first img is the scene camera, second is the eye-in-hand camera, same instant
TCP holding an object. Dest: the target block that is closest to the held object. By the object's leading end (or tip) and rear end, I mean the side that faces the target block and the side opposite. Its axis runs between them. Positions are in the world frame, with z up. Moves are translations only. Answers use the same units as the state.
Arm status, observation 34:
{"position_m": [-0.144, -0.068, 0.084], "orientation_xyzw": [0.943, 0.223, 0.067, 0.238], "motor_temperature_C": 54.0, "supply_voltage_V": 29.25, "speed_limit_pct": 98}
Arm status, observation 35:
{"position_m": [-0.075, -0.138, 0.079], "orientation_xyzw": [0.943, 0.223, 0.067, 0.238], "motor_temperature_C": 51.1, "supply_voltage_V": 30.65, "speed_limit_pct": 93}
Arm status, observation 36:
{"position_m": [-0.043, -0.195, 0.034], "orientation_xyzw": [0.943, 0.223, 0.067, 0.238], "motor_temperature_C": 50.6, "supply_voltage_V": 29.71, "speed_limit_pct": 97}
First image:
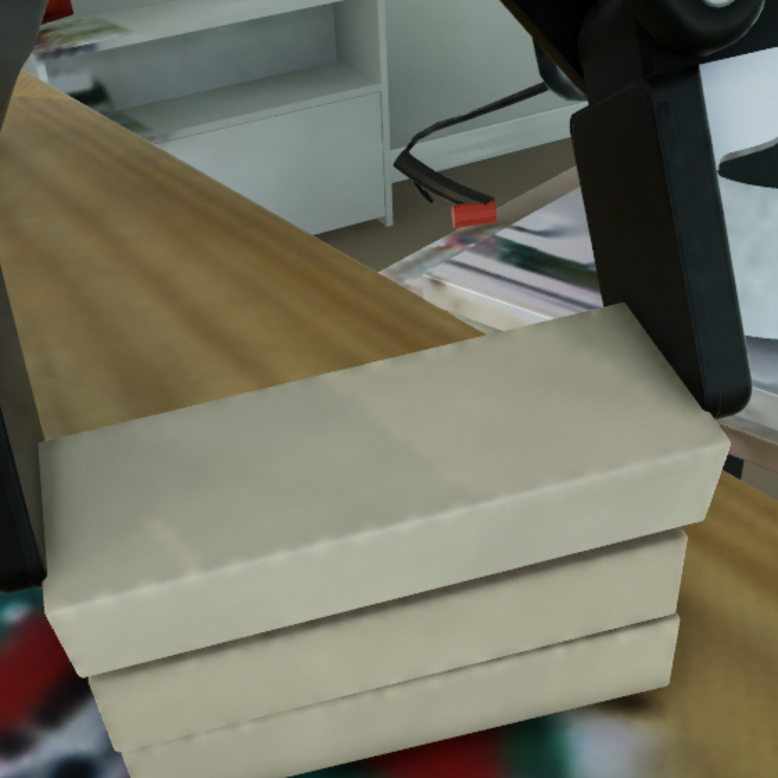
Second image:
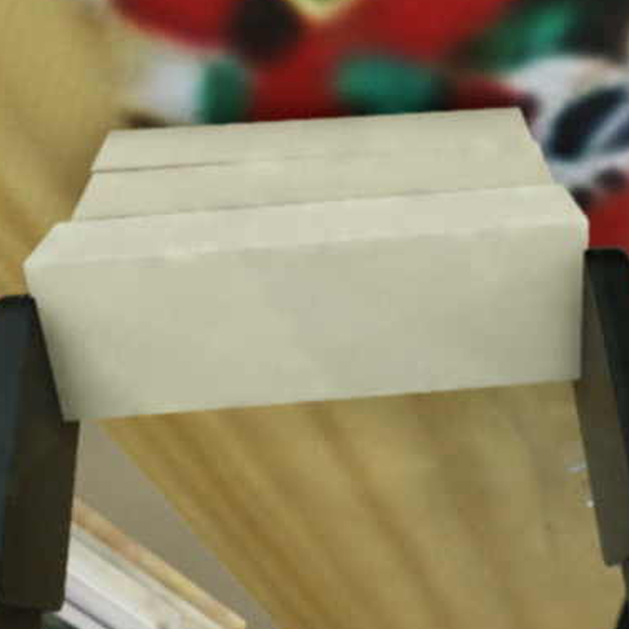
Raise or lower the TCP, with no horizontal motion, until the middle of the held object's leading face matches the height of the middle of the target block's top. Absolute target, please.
[-0.043, -0.195, 0.027]
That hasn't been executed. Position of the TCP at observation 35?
[-0.075, -0.138, 0.079]
